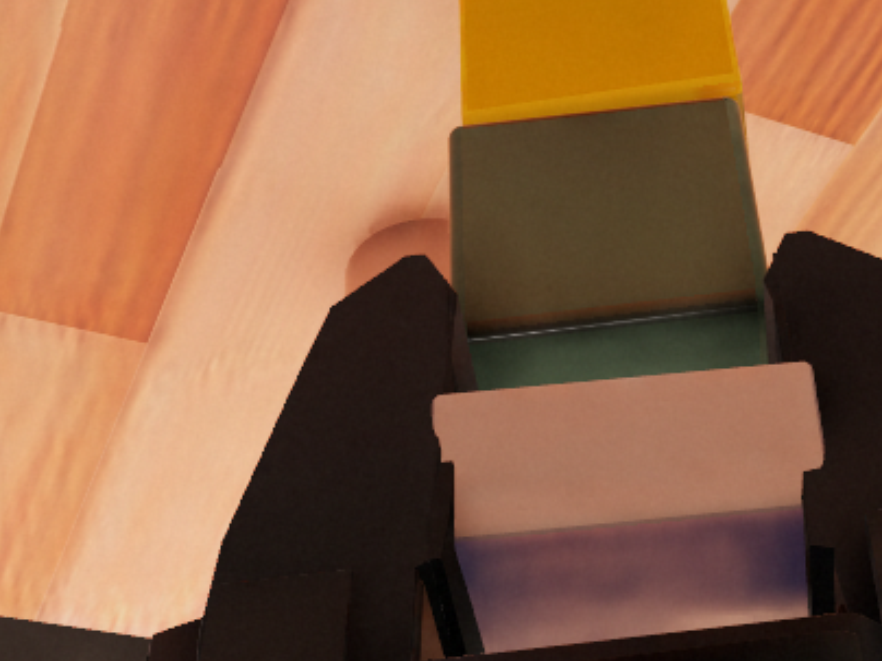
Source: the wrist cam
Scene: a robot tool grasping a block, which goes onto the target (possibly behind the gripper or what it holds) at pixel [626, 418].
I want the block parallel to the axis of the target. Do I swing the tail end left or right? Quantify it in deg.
right, 1.3°

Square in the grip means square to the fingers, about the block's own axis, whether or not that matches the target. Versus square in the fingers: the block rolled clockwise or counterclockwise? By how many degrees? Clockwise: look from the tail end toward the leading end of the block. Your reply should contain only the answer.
clockwise, 1.5°

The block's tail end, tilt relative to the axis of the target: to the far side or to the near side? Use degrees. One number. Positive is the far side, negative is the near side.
-0.5

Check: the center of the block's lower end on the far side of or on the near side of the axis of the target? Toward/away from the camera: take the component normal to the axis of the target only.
near side

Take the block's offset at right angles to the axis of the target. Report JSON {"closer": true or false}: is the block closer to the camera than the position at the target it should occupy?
{"closer": true}
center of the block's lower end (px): (633, 485)
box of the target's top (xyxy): [448, 298, 782, 525]
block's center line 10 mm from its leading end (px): (641, 584)
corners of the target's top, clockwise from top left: (448, 336), (777, 298), (782, 489), (491, 525)

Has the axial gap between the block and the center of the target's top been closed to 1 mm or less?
no
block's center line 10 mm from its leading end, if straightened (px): (644, 585)
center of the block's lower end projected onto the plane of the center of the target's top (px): (616, 320)
